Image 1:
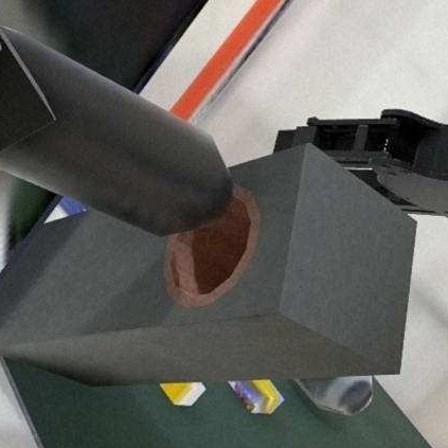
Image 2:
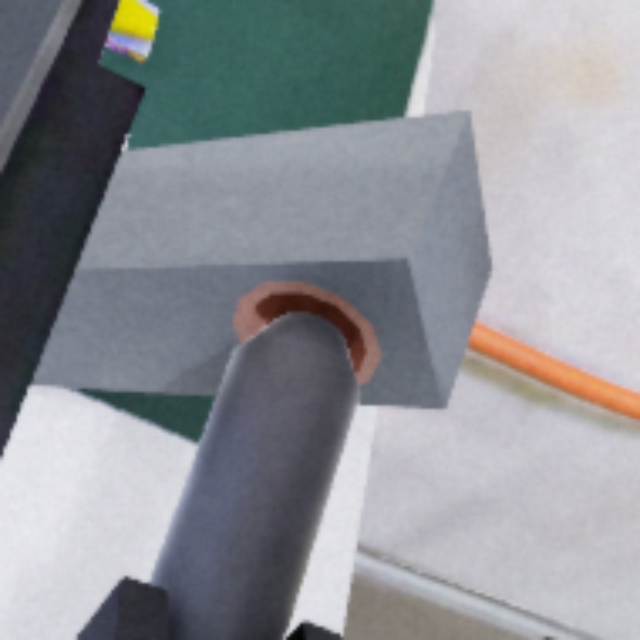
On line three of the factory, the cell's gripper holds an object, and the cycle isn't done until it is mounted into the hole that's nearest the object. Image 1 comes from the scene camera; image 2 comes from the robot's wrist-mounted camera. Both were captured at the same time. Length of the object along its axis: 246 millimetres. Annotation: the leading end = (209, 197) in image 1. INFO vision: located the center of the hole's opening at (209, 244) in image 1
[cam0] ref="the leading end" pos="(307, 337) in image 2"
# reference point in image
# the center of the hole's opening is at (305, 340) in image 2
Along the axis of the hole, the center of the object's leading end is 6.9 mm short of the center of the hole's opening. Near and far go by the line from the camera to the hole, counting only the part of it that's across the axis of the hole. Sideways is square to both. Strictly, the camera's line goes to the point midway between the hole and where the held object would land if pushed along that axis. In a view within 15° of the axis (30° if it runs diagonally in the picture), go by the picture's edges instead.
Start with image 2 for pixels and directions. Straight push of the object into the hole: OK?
Not yet. Swing the object's tail end 5 deg left and 4 deg towards the camera, pivoting on its leading end. Move the object 9.0 mm away from the camera. Then slide it straight in.
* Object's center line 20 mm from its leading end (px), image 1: (140, 164)
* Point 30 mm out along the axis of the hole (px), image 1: (103, 187)
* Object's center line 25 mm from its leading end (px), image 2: (269, 453)
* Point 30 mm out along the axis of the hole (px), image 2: (249, 459)
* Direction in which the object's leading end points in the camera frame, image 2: [0.31, -0.85, 0.42]
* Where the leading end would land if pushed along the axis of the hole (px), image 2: (319, 311)
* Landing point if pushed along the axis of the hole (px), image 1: (231, 210)
